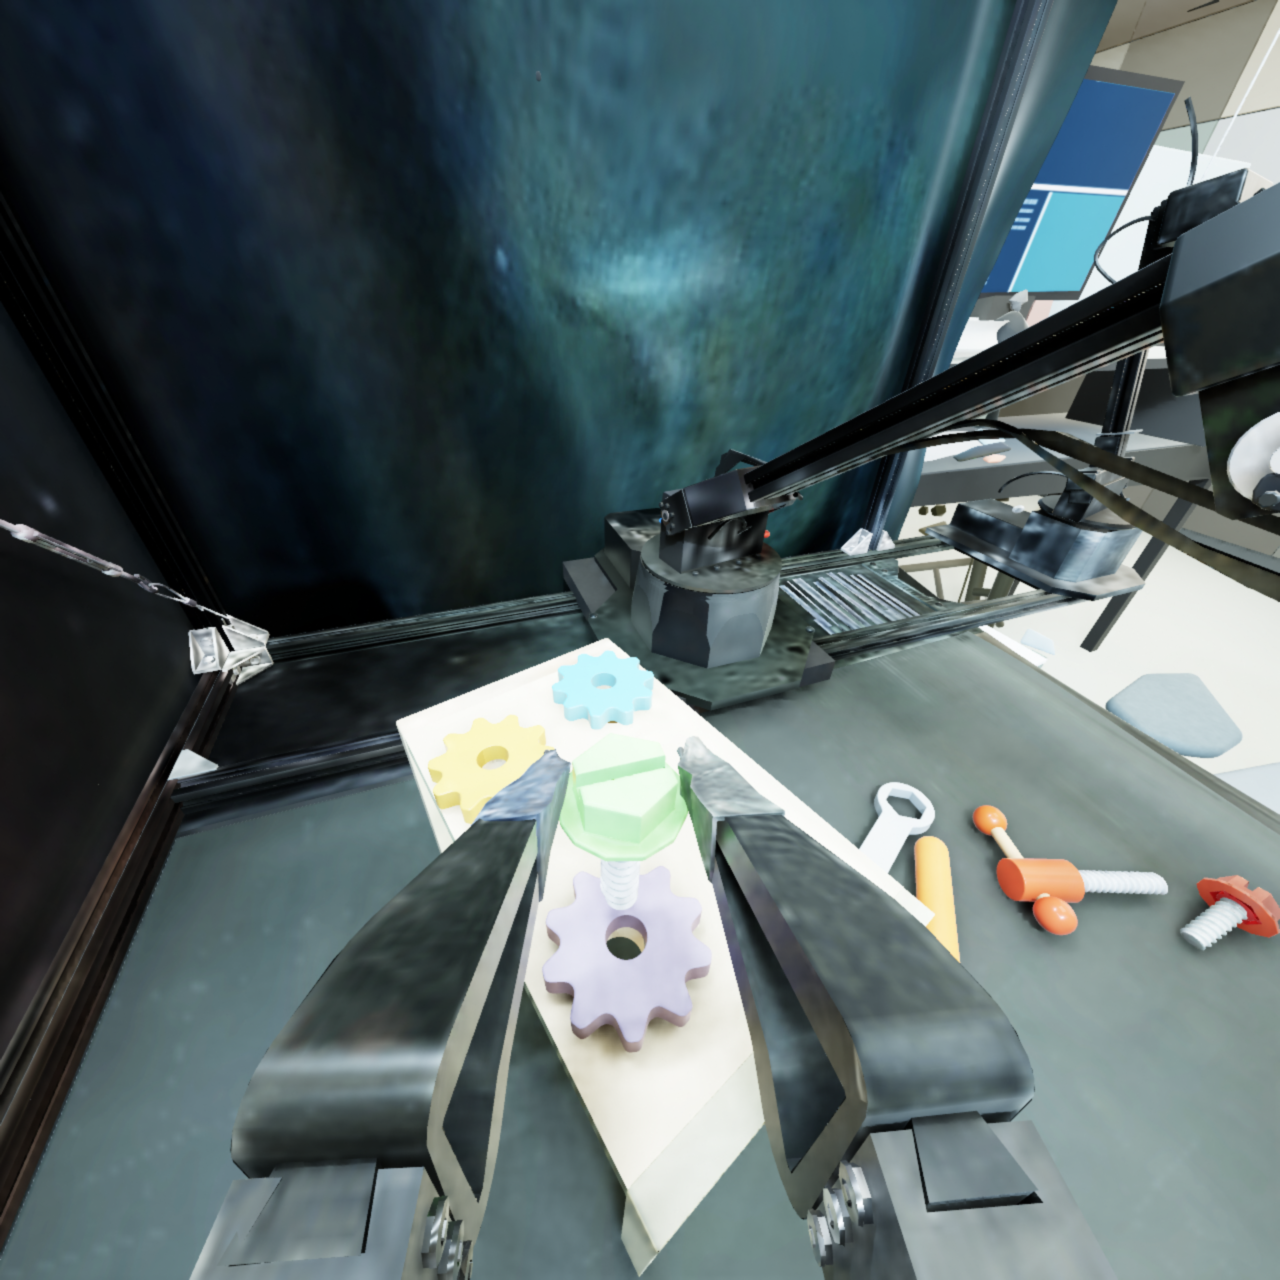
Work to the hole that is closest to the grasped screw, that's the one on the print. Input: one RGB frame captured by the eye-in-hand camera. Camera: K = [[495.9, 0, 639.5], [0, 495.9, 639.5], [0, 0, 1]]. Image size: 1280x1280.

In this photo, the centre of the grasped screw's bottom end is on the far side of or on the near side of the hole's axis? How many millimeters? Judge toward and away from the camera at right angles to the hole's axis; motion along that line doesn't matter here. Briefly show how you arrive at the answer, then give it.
Leading end at (620, 893), hole at (626, 936)
Gap along the axis ≈ 9.1 mm
Pushed straight in, it lands at (620, 907)
Its miss has a component of 28.8 px to the far side
Scale that way ≈ 3.21 px/mm
Offset = 28.8 / 3.21 = 9.0 mm
=> 9.0 mm to the far side
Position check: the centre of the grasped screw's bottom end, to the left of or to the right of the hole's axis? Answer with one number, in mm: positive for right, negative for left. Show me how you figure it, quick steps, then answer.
Leading end at (620, 893), hole at (626, 936)
Gap along the axis ≈ 9.1 mm
Pushed straight in, it lands at (620, 907)
Its miss has a component of 5.8 px left
Scale that way ≈ 3.08 px/mm
Offset = 5.8 / 3.08 = 1.9 mm
=> -1.9
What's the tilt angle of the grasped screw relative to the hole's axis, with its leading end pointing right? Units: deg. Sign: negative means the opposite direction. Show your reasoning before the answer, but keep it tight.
Leading end at (620, 893)
50 mm back along its center line: (625, 795)
If it were straight, that would be at (621, 794)
The difference has a component of 4.2 px right
At about 3.8 px/mm, that's 4.2 / 3.8 = 1.1 mm
Its back end leans asin(1.1 / 50) = 1° that way, so its leading end points left
=> -1
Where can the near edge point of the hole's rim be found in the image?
(626, 959)
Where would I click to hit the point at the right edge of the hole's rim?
(647, 936)
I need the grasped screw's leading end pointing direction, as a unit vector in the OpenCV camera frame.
[-0.05, 0.81, 0.58]
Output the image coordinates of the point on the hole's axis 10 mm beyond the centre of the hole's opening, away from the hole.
(626, 921)
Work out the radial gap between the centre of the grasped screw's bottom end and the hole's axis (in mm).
9.2
